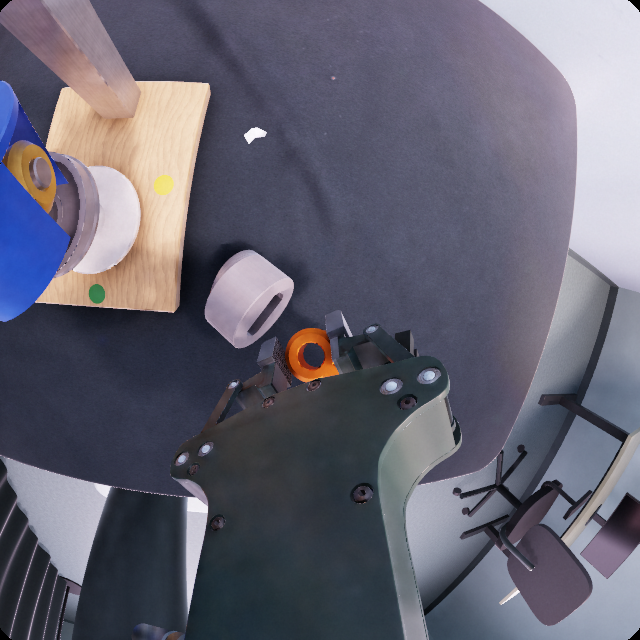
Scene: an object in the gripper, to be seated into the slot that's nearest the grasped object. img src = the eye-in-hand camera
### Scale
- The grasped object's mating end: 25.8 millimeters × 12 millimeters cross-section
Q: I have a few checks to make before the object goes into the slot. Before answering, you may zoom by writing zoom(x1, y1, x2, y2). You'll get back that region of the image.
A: zoom(240, 250, 380, 390)
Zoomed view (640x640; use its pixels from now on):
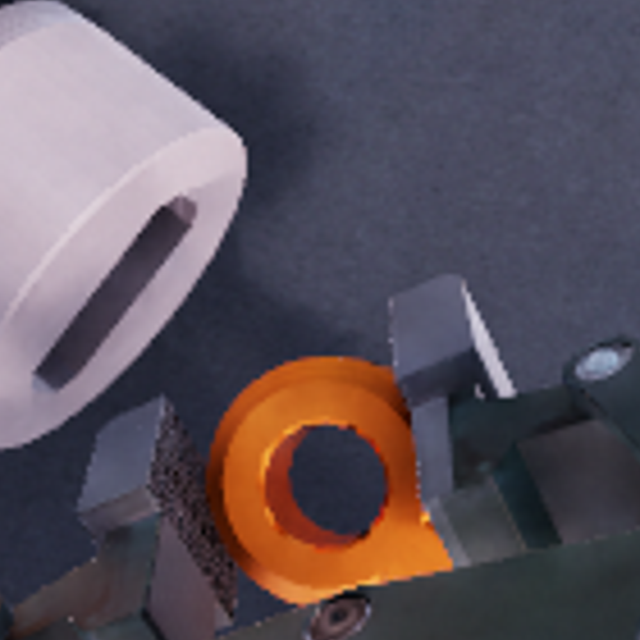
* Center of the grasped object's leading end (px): (240, 404)
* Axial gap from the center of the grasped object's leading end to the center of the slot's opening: 19.0 mm
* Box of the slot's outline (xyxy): [30, 195, 199, 392]

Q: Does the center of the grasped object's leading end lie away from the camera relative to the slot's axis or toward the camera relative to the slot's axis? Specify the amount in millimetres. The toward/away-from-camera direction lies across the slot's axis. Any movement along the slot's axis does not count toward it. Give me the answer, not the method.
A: 1.5 mm toward

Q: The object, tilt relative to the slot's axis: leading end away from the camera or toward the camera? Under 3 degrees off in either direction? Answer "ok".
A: ok

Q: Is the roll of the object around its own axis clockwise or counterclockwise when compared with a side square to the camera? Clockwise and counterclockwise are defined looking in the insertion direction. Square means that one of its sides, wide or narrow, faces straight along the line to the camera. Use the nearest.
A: Counterclockwise
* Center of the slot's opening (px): (115, 296)

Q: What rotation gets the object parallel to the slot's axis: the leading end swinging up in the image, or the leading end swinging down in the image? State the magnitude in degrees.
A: 1 degree up

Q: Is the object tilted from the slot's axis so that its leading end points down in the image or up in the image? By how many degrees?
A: 1 degree down
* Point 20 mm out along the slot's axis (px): (251, 410)
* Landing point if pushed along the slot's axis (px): (110, 295)

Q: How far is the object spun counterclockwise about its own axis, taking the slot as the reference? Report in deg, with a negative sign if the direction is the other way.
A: 3
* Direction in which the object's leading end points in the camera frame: [-0.78, -0.60, 0.16]
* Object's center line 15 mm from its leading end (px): (350, 492)
